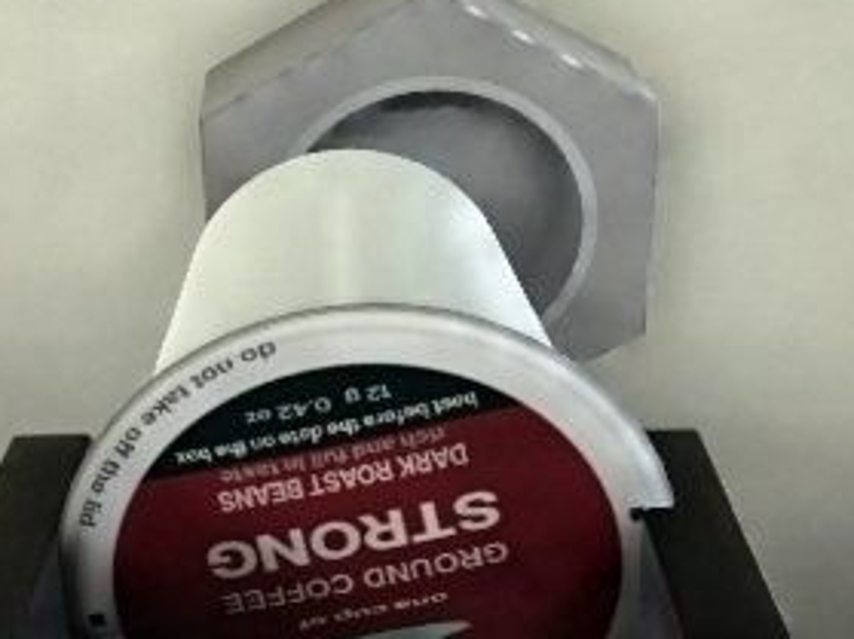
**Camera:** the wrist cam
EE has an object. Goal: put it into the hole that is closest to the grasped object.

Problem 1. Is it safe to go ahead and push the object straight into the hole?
No. Shift the object 11 mm to the right and 3 mm away from the viewer. Then push it straight in.
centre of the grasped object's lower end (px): (345,286)
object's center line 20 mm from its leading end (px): (354,393)
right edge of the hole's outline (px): (584,209)
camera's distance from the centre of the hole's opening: 15.6 cm
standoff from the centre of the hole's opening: 15 mm
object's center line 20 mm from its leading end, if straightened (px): (354,395)
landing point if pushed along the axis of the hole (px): (339,222)
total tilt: 1 degree
